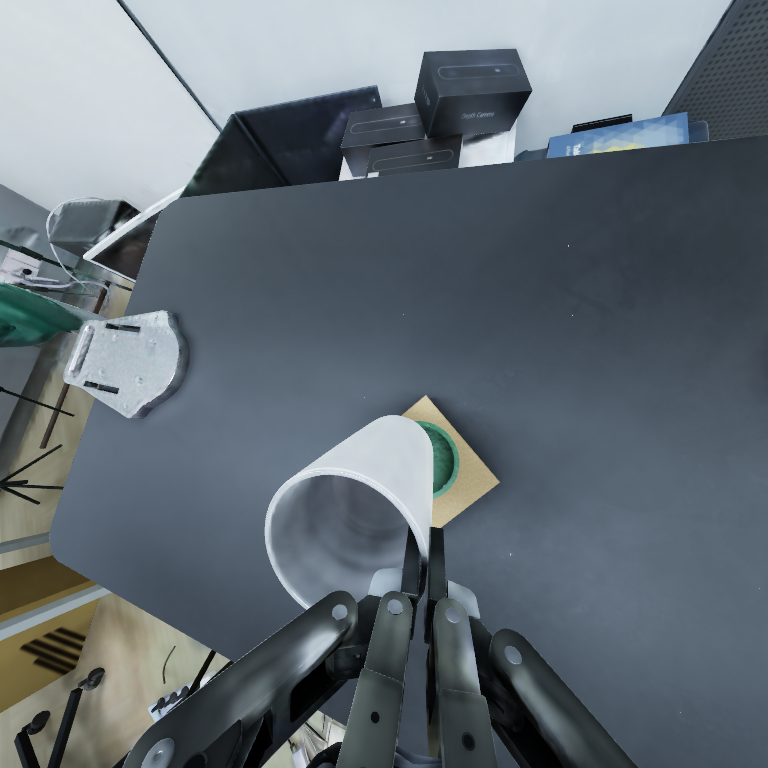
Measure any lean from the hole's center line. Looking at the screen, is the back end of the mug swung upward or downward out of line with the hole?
downward

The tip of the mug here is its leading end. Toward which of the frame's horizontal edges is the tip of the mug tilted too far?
Toward the top edge

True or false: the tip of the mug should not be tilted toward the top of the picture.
True

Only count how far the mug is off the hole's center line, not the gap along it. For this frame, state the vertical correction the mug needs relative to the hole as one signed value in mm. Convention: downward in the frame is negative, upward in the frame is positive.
-10.7 mm

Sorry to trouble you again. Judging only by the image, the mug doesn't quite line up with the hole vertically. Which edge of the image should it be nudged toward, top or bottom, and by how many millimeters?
Bottom, 10.7 mm

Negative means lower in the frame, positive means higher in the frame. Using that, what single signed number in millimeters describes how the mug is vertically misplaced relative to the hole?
+10.7 mm

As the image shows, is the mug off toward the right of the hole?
No
